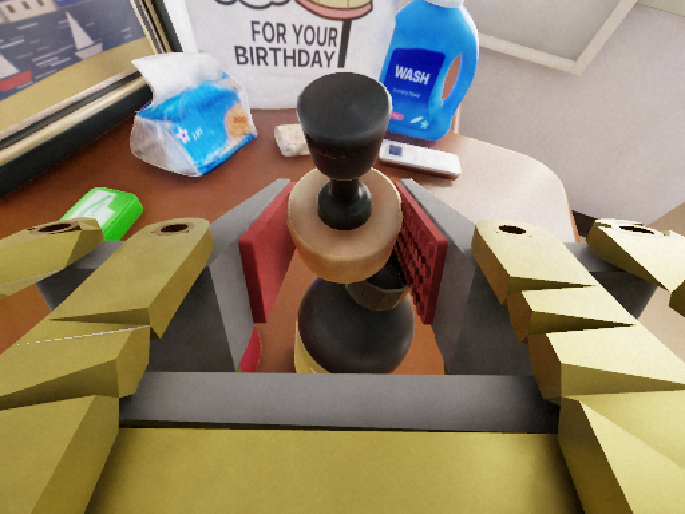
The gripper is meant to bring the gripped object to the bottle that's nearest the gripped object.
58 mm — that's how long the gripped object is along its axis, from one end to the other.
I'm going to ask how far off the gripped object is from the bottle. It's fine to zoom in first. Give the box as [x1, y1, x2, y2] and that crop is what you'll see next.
[200, 40, 540, 380]
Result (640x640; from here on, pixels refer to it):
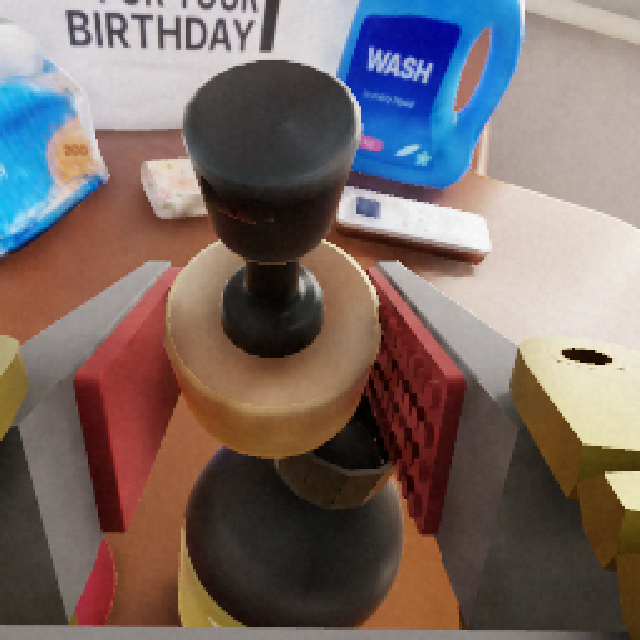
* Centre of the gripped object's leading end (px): [272, 373]
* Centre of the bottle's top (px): [349, 416]
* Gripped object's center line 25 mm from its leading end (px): [272, 301]
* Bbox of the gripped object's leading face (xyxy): [182, 298, 362, 460]
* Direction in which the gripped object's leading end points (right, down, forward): [0.01, 0.40, 0.92]
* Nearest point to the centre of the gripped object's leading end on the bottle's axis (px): [369, 377]
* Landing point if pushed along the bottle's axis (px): [261, 414]
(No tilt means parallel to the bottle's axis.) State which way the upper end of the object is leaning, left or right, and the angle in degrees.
Left, 5 degrees
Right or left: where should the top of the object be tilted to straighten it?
right
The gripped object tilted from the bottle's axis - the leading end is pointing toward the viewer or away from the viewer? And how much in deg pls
14° away
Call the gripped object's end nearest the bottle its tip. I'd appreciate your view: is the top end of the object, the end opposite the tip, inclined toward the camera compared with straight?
Yes
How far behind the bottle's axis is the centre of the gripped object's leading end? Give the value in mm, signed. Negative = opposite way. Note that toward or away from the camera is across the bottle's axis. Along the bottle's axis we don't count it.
-8.6
